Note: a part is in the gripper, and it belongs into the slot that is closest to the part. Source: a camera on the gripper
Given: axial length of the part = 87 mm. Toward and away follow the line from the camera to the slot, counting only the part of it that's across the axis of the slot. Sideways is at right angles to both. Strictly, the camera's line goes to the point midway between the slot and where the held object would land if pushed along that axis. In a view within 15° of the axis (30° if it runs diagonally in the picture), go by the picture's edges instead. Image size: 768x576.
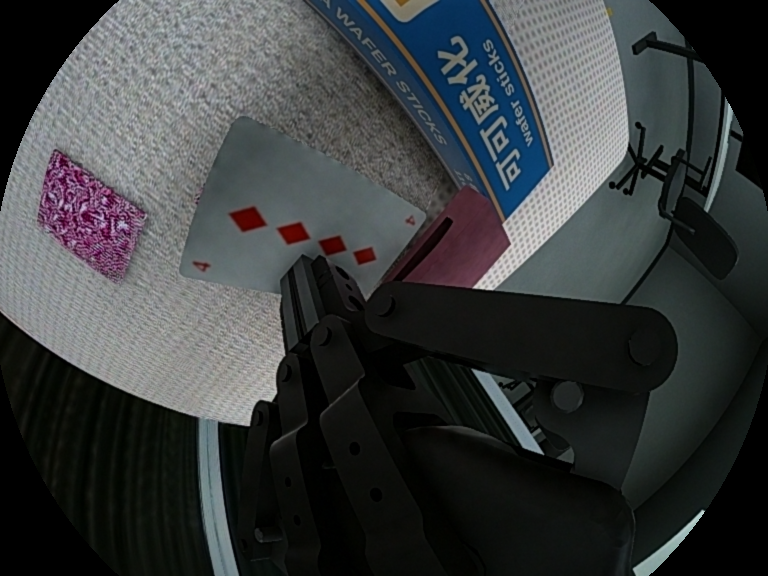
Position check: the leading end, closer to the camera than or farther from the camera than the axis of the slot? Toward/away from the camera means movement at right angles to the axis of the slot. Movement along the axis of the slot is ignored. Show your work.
Leading end at [391, 263], slot at [408, 269]
Gap along the axis ≈ 3.4 mm
Pushed straight in, it lands at [395, 265]
Its miss has a component of 13.4 px farther from the camera
Scale that way ≈ 1.74 px/mm
Offset = 13.4 / 1.74 = 7.7 mm
So: farther
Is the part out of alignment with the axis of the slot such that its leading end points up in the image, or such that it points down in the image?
up
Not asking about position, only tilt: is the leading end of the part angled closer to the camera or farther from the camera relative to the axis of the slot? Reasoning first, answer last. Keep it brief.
If it were straight, the part would be seen about 37° from end-on
It's seen about 43° from end-on
Its tail end leans 43 - 37 = 6° farther from the camera, so its leading end points closer to the camera
So: closer
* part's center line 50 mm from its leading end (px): [299, 233]
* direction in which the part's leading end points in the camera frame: [0.66, 0.15, 0.73]
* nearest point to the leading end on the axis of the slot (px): [404, 267]
